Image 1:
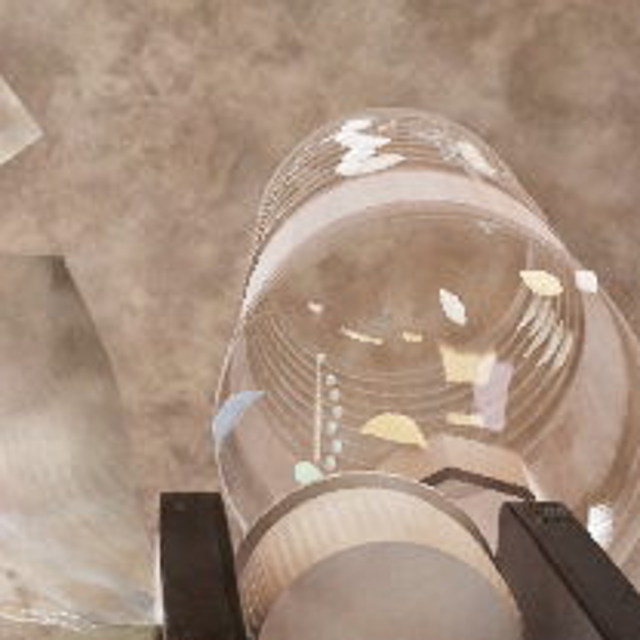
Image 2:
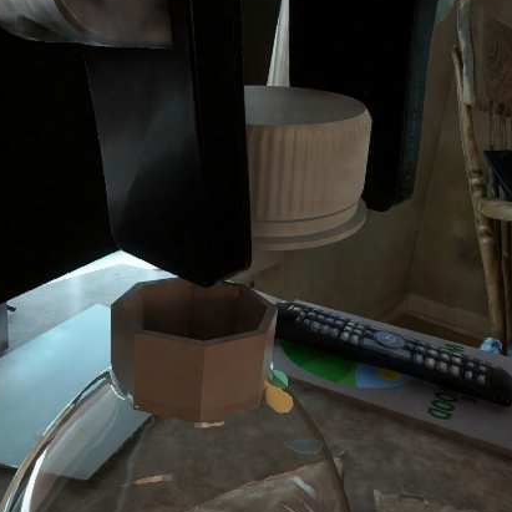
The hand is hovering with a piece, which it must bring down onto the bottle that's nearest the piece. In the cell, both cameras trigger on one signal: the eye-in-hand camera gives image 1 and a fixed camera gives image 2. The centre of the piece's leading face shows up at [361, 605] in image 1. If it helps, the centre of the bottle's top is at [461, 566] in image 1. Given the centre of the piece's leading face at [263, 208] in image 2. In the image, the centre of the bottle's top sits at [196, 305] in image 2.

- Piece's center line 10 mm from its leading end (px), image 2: [266, 142]

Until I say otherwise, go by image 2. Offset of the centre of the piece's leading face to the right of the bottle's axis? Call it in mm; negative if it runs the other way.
+8.7

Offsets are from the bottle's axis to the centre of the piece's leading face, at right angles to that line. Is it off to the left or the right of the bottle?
right
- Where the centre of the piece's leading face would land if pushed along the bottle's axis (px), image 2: [255, 289]
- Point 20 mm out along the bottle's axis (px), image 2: [205, 169]

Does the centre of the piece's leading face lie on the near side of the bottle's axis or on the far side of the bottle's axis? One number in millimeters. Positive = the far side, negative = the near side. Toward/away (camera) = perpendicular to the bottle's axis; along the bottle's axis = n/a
+8.1
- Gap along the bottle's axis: 13.6 mm

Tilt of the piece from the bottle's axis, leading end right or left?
Right
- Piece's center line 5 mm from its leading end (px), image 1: [369, 625]
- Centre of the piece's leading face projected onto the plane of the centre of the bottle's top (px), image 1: [358, 554]

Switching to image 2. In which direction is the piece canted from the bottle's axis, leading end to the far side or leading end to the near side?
Far side
